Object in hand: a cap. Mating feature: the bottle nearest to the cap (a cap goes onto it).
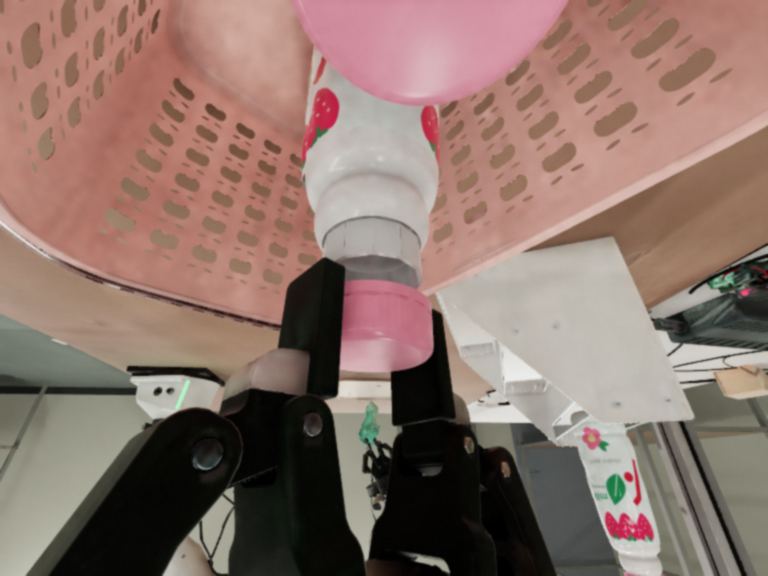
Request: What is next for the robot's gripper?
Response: Move the cap 3.5 mm toward the camera. Then guide it straight on.
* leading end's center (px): (371, 309)
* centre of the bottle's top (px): (371, 282)
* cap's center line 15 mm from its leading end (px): (369, 353)
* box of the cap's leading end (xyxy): [309, 279, 431, 331]
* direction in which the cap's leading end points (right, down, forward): [0.01, -0.88, 0.48]
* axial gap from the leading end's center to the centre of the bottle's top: 8.7 mm
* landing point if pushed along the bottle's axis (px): (371, 287)
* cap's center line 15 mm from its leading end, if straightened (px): (370, 353)
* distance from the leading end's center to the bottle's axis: 3.5 mm
